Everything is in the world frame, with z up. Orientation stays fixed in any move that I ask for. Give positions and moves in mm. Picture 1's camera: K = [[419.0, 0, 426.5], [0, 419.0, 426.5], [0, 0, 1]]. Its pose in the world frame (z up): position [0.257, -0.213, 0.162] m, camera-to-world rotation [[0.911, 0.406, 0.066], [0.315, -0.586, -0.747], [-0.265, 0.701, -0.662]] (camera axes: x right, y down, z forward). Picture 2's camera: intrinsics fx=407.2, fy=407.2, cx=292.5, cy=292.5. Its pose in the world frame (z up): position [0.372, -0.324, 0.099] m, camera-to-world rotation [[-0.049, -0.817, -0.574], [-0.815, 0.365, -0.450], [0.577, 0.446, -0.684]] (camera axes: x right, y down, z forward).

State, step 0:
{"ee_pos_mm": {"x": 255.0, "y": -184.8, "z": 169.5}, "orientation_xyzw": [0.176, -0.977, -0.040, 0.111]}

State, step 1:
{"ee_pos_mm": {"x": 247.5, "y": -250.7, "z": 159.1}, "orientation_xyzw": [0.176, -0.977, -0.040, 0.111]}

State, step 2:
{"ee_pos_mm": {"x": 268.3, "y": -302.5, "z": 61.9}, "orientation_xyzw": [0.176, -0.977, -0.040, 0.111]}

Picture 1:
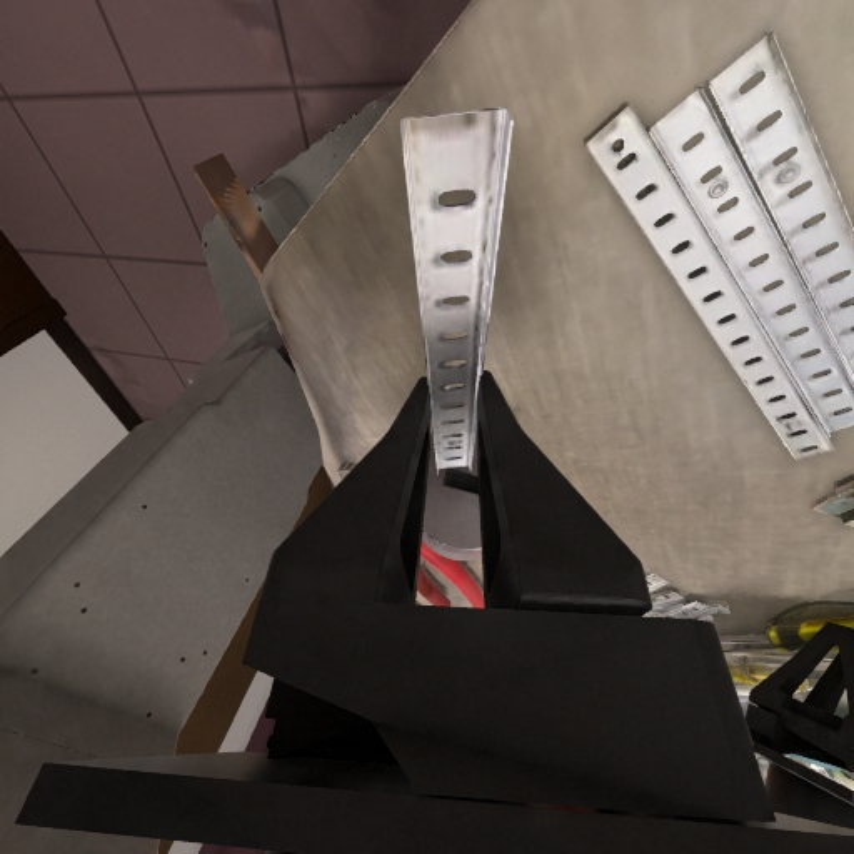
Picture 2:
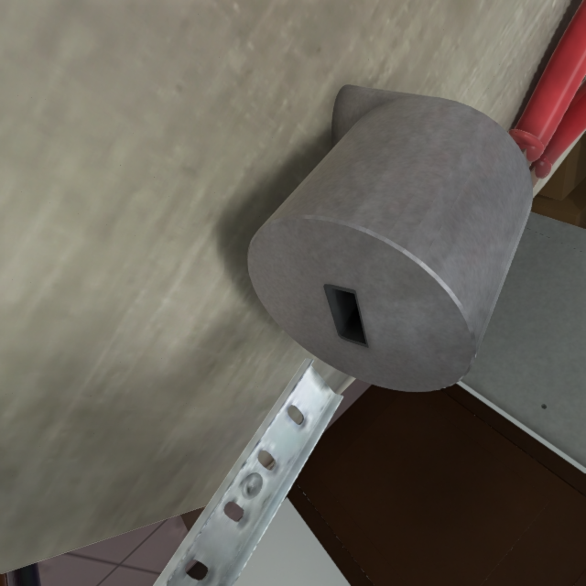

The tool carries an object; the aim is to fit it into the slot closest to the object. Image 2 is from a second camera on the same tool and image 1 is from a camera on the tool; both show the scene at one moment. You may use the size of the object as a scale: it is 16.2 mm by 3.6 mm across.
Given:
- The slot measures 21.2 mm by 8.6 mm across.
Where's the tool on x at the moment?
268.3
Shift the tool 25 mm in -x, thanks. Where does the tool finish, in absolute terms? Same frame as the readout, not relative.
{"x": 243.3, "y": -302.5, "z": 61.9}
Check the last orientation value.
[0.176, -0.977, -0.040, 0.111]
